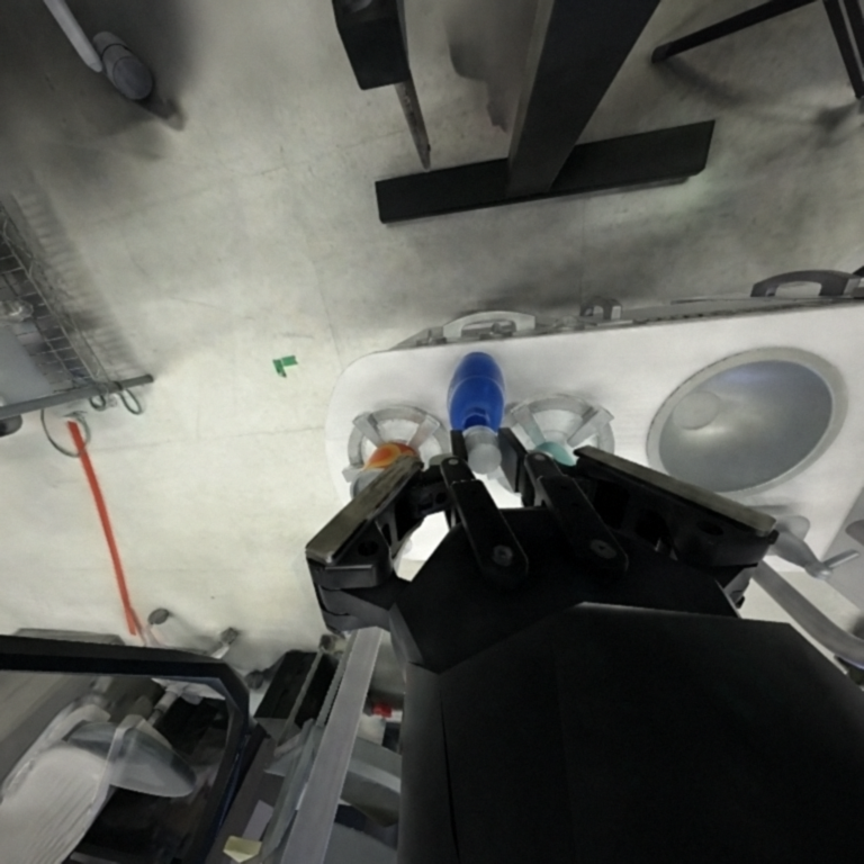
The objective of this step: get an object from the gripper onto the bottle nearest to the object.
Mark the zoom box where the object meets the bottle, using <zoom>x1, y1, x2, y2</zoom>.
<zoom>450, 370, 570, 490</zoom>
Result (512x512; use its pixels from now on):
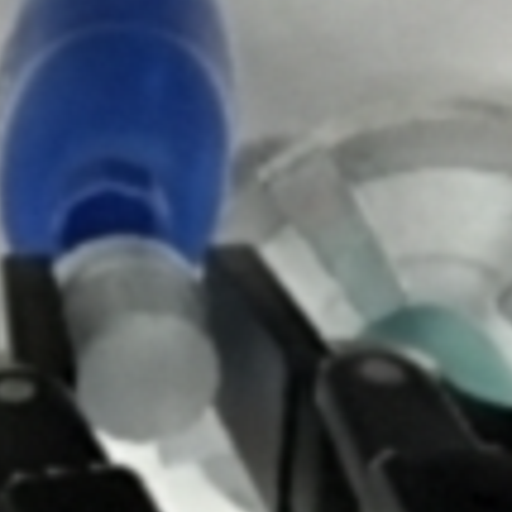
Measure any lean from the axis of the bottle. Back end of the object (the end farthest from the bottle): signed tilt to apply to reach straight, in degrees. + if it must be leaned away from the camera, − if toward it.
5°
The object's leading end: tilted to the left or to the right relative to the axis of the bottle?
left
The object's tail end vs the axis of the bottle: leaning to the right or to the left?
right
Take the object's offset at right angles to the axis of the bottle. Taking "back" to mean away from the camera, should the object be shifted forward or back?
forward
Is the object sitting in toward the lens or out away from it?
out
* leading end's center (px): [118, 314]
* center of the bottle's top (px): [110, 235]
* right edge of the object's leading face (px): [203, 309]
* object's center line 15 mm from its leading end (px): [136, 354]
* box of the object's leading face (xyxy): [34, 234, 202, 390]
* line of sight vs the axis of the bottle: 23°
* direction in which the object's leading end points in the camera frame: [-0.01, -0.32, 0.95]
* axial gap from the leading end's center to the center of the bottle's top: 25.3 mm
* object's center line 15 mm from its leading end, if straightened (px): [119, 363]
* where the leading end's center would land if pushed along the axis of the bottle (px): [117, 245]
